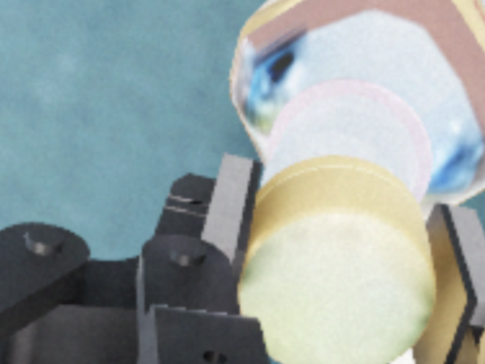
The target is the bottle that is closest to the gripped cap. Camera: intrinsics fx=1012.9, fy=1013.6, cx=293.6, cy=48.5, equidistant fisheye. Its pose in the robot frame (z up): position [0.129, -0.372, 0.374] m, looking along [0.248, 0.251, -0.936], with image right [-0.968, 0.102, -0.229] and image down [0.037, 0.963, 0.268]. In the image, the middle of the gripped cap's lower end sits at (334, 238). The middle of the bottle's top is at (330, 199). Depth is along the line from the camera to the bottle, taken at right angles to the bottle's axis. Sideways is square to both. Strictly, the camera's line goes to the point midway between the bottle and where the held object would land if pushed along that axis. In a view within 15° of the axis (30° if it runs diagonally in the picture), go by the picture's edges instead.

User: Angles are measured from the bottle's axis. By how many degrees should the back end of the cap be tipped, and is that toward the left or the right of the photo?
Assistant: 12°, toward the left.
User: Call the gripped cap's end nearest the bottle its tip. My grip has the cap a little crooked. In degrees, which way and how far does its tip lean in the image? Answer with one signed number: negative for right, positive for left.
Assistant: 12°
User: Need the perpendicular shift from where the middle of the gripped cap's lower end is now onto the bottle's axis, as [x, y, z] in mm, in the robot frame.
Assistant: [3.0, -1.9, 0.0]
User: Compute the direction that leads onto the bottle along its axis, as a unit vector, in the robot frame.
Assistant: [0.00, 0.00, -1.00]
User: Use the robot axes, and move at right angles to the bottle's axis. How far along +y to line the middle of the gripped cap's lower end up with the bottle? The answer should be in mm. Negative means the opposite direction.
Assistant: -2
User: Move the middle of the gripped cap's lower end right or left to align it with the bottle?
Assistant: Left
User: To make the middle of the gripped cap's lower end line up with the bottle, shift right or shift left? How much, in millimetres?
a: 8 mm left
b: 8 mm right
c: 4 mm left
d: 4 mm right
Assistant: c
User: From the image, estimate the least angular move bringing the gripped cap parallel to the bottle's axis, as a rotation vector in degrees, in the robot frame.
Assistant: [2, 12, 0]
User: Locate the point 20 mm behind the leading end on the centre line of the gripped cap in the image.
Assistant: (336, 296)
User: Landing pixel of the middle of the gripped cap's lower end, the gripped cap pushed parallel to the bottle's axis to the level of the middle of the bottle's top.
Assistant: (347, 208)
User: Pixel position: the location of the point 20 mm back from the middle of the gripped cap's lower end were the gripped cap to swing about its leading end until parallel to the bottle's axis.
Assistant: (309, 293)
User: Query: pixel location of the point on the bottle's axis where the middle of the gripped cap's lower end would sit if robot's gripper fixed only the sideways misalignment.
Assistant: (316, 228)
